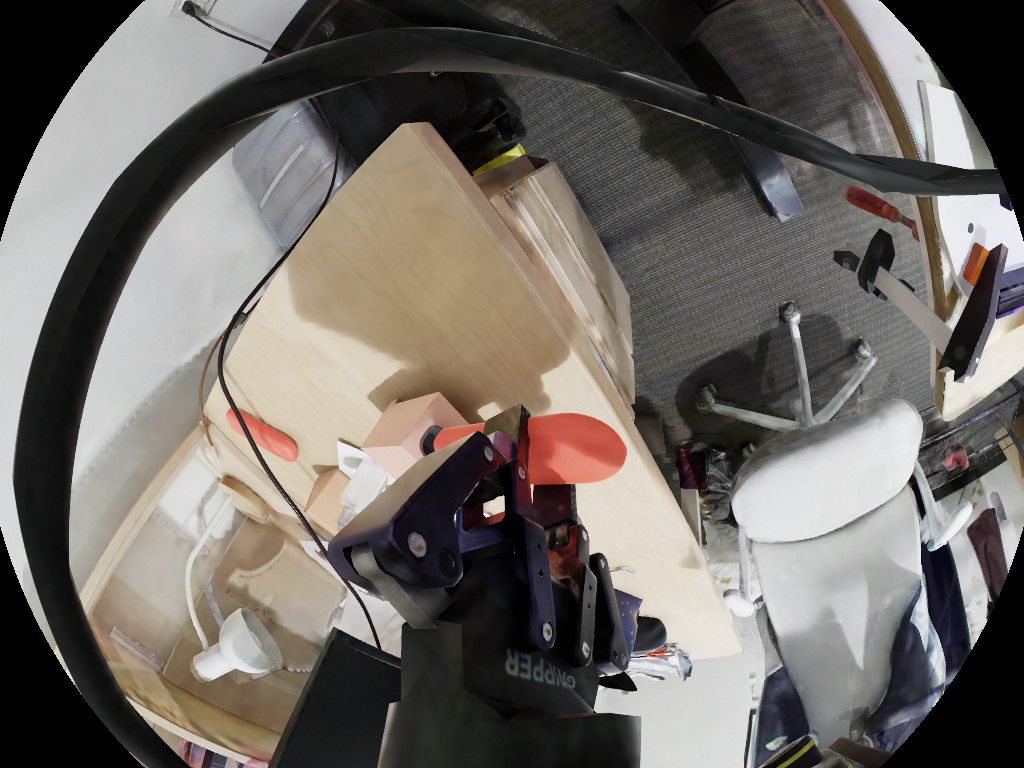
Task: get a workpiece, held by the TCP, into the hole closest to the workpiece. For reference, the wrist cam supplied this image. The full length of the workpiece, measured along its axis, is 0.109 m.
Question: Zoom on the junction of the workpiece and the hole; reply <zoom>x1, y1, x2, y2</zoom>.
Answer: <zoom>340, 290, 670, 620</zoom>
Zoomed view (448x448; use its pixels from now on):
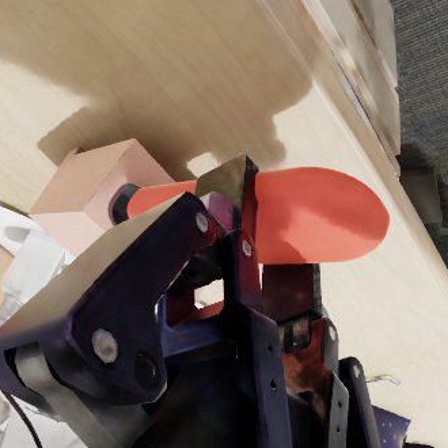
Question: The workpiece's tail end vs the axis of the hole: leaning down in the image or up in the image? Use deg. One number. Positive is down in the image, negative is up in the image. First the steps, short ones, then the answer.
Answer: Leading end at [162, 226]
50 mm back along its center line: [242, 222]
If it were straight, that would be at [243, 222]
The difference has a component of 0.6 px up in the image
At about 2.68 px/mm, that's 0.6 / 2.68 = 0.2 mm
Its tail end leans asin(0.2 / 50) = 0° that way
So: 0
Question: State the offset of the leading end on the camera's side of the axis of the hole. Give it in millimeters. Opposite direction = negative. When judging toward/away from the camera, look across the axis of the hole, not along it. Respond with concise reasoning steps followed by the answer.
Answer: Leading end at [162, 226], hole at [149, 227]
Gap along the axis ≈ 12.6 mm
Pushed straight in, it lands at [145, 226]
Its miss has a component of 3.2 px closer to the camera
Scale that way ≈ 1.75 px/mm
Offset = 3.2 / 1.75 = 1.8 mm
So: 1.8
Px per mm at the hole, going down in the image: 2.1
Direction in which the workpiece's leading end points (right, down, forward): [-0.70, 0.17, 0.69]
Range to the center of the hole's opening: 23.5 cm
